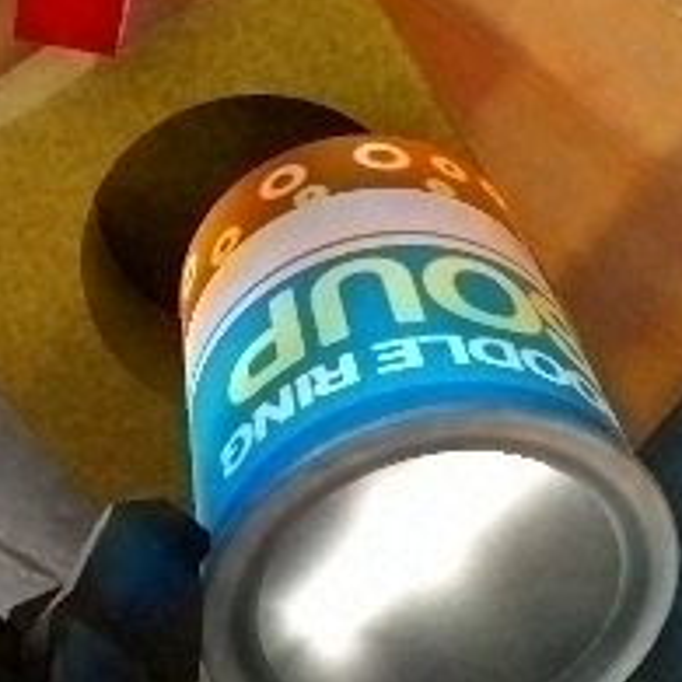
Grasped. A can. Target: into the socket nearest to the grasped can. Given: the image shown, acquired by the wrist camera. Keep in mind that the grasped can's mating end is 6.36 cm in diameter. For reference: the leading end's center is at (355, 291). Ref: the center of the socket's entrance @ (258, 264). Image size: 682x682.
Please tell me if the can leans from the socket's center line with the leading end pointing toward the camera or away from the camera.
toward

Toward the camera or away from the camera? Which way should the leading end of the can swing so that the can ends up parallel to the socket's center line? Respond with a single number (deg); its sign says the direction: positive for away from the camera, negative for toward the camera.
9

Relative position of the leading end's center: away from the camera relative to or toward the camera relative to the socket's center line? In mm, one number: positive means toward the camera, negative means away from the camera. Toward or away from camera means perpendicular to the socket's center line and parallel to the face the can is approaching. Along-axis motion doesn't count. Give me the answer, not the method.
-6

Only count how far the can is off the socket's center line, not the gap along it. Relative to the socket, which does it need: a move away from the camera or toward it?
toward
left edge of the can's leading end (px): (184, 326)
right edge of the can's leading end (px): (523, 256)
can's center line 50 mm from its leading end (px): (403, 463)
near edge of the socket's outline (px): (223, 97)
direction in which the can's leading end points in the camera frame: [-0.16, -0.49, 0.85]
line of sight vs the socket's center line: 22°
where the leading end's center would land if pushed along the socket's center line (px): (350, 274)
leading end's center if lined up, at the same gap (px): (260, 280)
